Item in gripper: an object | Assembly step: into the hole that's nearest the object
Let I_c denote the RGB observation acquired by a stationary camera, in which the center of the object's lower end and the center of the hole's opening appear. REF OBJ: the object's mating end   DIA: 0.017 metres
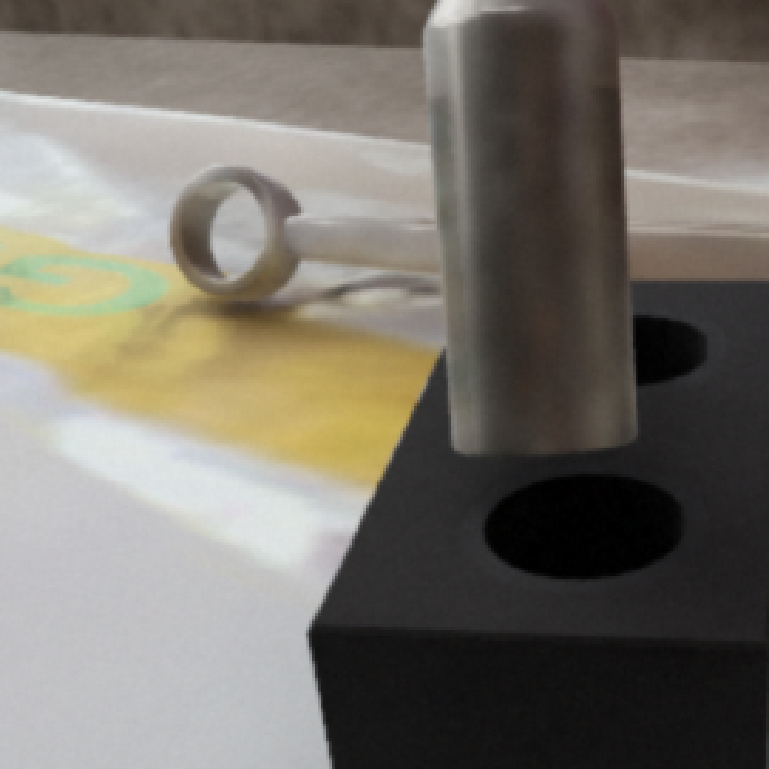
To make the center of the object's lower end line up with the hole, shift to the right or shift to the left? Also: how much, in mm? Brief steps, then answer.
Lower end at (545, 445), hole at (584, 523)
Gap along the axis ≈ 5.8 mm
Pushed straight in, it lands at (548, 500)
Its miss has a component of 34.4 px to the left
Scale that way ≈ 10.89 px/mm
Offset = 34.4 / 10.89 = 3.2 mm
Answer: Right, 3.2 mm
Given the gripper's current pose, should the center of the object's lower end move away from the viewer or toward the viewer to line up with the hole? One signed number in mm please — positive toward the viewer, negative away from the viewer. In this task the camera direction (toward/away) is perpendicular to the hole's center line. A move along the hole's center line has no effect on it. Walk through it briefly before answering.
Lower end at (545, 445), hole at (584, 523)
Gap along the axis ≈ 5.8 mm
Pushed straight in, it lands at (548, 500)
Its miss has a component of 25.6 px away from the viewer
Scale that way ≈ 5.63 px/mm
Offset = 25.6 / 5.63 = 4.5 mm
Answer: 4.5
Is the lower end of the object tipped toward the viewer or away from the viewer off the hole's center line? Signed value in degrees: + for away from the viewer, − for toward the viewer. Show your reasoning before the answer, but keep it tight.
If it were straight, the object would be seen about 61° from end-on
It's seen about 83° from end-on
Its rear end leans 83 - 61 = 22° away from the viewer, so its lower end points toward the viewer
Answer: -22
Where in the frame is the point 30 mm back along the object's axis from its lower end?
(527, 101)
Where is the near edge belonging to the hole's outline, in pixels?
(589, 580)
